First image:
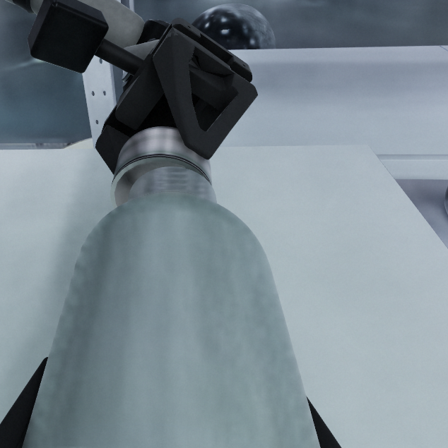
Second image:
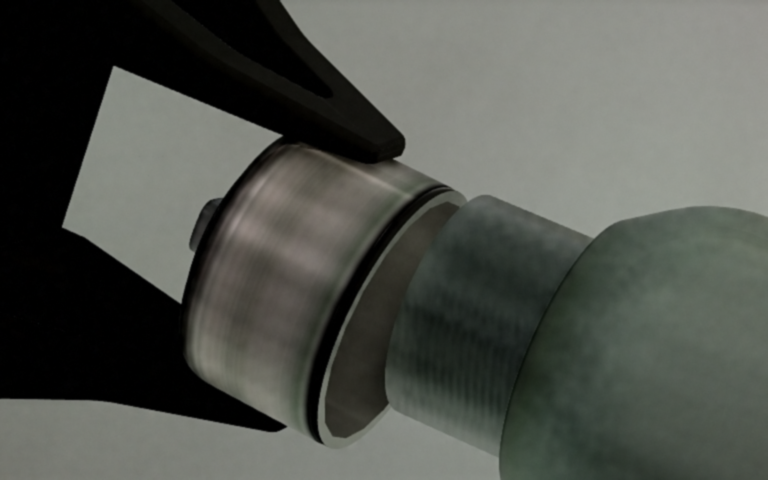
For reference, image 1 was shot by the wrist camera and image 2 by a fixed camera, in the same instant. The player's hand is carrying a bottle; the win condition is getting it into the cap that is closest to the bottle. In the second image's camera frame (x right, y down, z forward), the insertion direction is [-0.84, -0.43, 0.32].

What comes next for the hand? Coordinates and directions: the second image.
Swing the bottle's tail end 3.4 degrees toward the bottom of the picture and 2.7 degrees away from the viewer, pivoting on its leading end. Move the bottle 7 mm toward the bottom of the picture. Then guide it straight in.
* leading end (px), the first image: (171, 203)
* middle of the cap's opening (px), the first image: (160, 199)
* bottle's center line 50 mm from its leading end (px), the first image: (170, 287)
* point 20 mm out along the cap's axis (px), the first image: (158, 227)
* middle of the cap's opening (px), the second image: (395, 320)
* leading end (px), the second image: (446, 304)
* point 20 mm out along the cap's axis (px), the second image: (491, 369)
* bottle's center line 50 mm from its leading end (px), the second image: (696, 413)
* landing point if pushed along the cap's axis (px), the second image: (413, 287)
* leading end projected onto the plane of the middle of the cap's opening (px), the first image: (172, 194)
